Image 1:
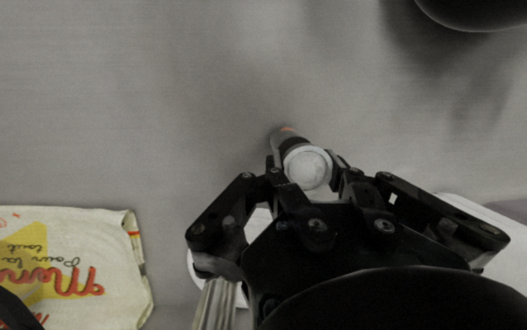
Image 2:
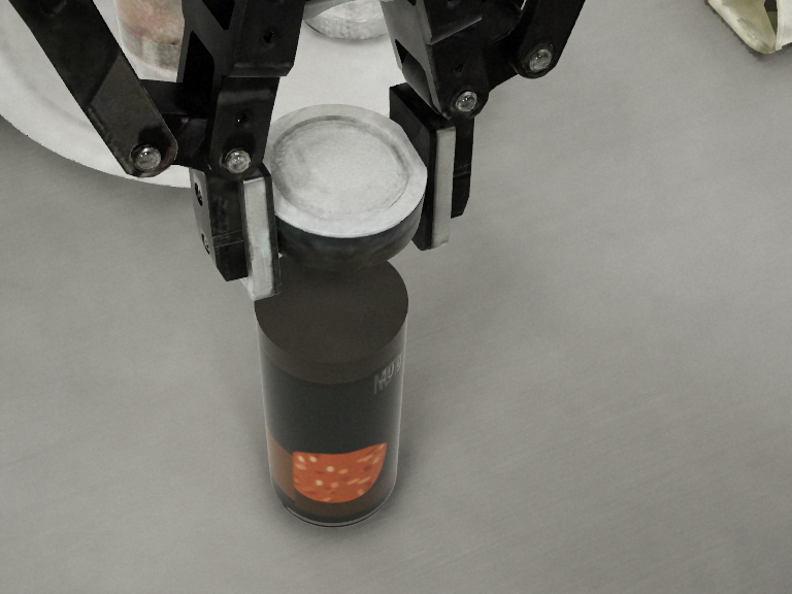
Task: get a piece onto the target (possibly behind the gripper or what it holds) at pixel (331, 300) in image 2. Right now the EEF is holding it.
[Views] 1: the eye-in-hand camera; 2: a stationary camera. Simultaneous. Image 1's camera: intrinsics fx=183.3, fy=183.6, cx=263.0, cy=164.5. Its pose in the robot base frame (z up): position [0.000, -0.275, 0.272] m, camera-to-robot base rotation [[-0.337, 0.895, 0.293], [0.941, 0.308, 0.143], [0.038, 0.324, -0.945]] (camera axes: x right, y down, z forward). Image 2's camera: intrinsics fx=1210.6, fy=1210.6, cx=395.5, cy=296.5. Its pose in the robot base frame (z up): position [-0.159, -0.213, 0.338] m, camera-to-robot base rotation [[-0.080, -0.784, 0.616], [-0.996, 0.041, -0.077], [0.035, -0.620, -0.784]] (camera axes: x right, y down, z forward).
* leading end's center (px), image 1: (303, 166)
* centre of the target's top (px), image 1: (295, 155)
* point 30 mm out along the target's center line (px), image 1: (302, 165)
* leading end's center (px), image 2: (335, 203)
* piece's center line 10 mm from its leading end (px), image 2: (338, 174)
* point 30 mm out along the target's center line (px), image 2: (330, 223)
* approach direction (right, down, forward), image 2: [-0.04, 0.62, 0.78]
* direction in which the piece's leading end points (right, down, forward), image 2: [-0.11, 0.60, 0.79]
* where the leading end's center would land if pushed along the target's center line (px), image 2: (336, 303)
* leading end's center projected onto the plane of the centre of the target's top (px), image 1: (294, 154)
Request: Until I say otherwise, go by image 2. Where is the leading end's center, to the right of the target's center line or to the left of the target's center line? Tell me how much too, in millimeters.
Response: right, 1.2 mm
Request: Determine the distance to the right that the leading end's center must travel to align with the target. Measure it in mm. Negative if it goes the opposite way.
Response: -1.2
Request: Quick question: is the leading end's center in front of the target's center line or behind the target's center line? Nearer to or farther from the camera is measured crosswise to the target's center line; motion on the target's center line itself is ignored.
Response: in front
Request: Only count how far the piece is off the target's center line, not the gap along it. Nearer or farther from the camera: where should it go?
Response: farther
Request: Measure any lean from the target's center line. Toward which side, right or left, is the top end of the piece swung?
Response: right
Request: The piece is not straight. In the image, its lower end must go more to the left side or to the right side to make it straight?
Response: right
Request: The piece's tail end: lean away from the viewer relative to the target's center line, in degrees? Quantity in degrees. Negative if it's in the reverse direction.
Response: -2
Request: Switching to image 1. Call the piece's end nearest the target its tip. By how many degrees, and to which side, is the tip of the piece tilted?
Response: 3° to the right
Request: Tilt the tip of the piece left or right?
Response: Left
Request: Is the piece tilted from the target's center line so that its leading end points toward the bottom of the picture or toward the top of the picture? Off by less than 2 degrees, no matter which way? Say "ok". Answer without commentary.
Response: down
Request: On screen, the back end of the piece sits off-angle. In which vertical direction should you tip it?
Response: Down
